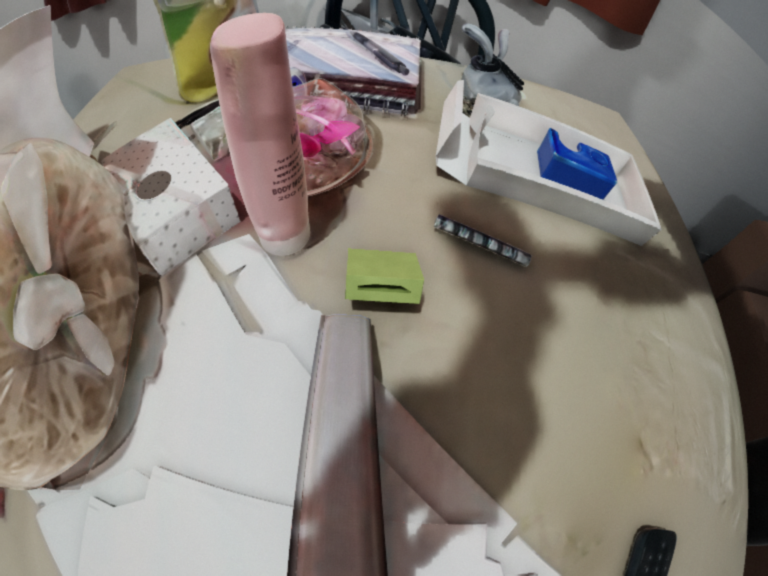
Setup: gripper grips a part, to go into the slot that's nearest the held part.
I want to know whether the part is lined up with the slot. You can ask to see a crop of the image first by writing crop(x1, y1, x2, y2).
crop(230, 240, 500, 510)
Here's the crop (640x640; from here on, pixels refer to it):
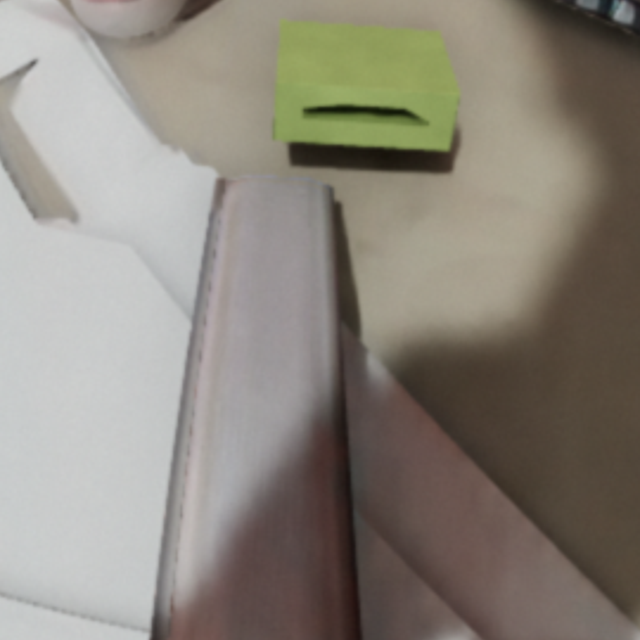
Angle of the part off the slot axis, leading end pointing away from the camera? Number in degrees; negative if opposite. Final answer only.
3.1
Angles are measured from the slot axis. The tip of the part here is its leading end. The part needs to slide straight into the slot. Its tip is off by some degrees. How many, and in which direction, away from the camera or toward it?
3.1 degrees, away from the camera.
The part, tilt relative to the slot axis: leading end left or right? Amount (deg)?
left, 0.2°
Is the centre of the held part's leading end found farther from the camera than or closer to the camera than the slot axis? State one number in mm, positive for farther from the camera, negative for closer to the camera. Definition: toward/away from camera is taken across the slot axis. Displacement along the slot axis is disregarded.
18
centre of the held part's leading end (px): (274, 181)
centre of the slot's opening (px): (366, 114)
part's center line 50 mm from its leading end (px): (267, 306)
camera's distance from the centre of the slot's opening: 20.8 cm
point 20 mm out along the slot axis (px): (372, 157)
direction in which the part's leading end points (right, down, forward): [-0.06, -0.46, 0.88]
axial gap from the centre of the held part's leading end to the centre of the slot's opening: 4 mm
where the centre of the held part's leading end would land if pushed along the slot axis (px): (274, 173)
